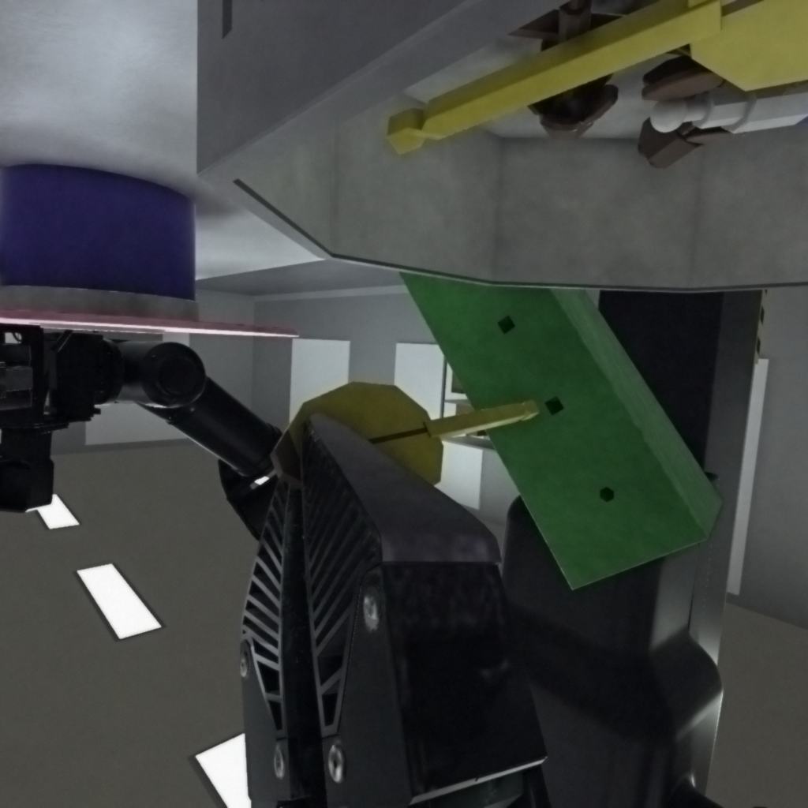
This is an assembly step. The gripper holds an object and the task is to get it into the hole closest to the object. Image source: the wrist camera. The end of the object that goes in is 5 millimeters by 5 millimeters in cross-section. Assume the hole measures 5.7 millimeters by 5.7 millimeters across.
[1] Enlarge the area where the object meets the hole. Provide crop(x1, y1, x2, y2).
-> crop(470, 330, 600, 460)
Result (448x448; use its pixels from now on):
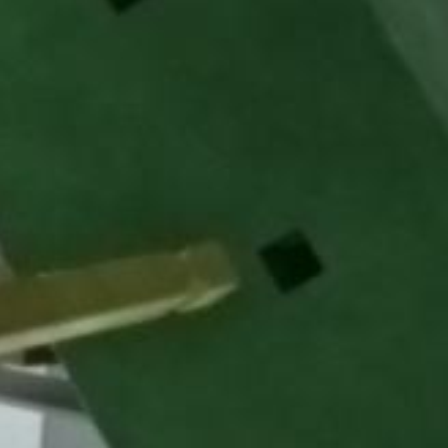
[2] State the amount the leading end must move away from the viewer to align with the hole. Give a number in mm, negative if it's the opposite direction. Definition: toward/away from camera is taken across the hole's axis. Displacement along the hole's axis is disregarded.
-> -0.1
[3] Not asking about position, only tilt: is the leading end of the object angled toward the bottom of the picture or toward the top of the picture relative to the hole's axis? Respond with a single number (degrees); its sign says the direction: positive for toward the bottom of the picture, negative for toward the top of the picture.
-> -1.1
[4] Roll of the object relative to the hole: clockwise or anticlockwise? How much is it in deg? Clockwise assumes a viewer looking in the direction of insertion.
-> 0.3° anticlockwise
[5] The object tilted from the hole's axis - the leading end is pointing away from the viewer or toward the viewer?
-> toward
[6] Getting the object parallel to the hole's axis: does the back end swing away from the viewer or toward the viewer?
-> toward
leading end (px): (213, 273)
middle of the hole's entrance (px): (290, 261)
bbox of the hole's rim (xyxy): [256, 226, 325, 295]
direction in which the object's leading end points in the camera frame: [0.74, -0.12, 0.67]
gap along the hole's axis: 22.3 mm
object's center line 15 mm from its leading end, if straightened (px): (153, 284)
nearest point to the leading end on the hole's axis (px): (215, 274)
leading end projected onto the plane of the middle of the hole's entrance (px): (289, 259)
